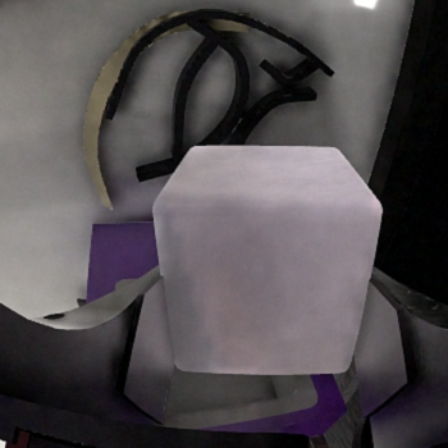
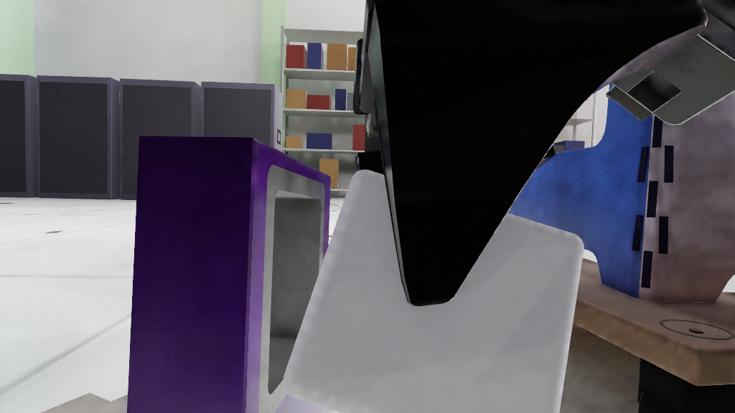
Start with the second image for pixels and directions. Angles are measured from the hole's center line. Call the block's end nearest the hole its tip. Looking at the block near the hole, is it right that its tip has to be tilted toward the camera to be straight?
No

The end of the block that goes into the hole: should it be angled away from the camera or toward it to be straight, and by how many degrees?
Away from the camera, 7°

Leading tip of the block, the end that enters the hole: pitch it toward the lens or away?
Away

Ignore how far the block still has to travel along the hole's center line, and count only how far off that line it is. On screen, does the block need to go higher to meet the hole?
Yes

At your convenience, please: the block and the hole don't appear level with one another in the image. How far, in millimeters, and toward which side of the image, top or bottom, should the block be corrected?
Toward the top, 1.1 mm

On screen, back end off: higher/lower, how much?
Lower, 15°

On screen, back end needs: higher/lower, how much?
Higher, 15°

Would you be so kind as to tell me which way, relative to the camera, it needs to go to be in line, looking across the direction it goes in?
Away from the camera

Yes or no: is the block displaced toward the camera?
Yes

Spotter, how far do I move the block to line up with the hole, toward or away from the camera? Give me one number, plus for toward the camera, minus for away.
-23.9 mm
